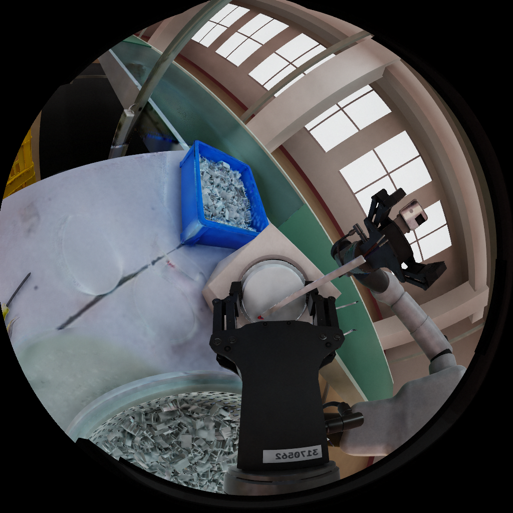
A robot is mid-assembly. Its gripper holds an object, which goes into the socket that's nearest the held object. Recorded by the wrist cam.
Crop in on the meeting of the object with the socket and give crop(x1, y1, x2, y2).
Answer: crop(200, 200, 380, 380)
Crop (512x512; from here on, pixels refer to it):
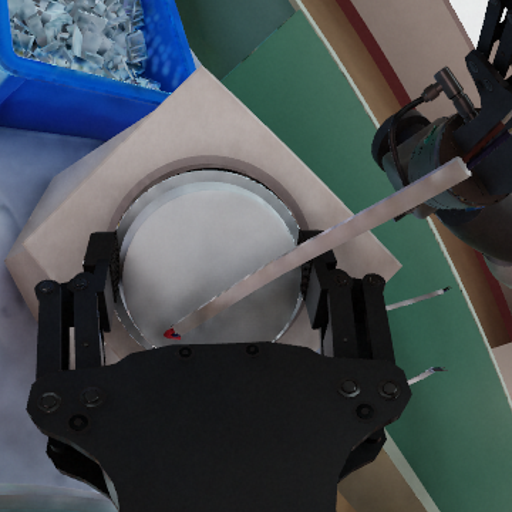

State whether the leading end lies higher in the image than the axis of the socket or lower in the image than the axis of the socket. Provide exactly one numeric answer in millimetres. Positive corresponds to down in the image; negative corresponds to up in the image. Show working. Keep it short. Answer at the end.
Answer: Leading end at (208, 271), socket at (206, 262)
Gap along the axis ≈ 8.7 mm
Pushed straight in, it lands at (210, 269)
Its miss has a component of 7.8 px down in the image
Scale that way ≈ 2.6 px/mm
Offset = 7.8 / 2.6 = 3.0 mm
Answer: 3.0

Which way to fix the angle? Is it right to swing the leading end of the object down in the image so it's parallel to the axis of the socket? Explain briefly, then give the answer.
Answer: Leading end at (208, 271)
50 mm back along its center line: (223, 297)
If it were straight, that would be at (188, 285)
The difference has a component of 11.9 px down in the image
At about 3.68 px/mm, that's 11.9 / 3.68 = 3.2 mm
Its back end leans asin(3.2 / 50) = 4° that way, so its leading end points up in the image
Answer: yes

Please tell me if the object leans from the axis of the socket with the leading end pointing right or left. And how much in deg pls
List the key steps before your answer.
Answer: Leading end at (208, 271)
50 mm back along its center line: (223, 297)
If it were straight, that would be at (188, 285)
The difference has a component of 34.9 px right
At about 3.71 px/mm, that's 34.9 / 3.71 = 9.4 mm
Its back end leans asin(9.4 / 50) = 11° that way, so its leading end points left
Answer: left, 11 degrees

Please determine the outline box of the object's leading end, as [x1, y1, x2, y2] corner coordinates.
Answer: [106, 170, 306, 367]

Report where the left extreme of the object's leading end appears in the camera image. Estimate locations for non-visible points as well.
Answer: (106, 272)

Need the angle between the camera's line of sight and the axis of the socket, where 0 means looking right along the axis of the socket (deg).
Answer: 7 degrees

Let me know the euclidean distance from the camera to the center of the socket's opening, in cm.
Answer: 19.6 cm

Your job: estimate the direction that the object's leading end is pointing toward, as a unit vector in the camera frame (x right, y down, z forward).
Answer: [0.01, 0.08, 1.00]

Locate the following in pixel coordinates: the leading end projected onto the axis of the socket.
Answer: (203, 263)

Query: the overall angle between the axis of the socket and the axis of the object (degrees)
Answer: 11 degrees
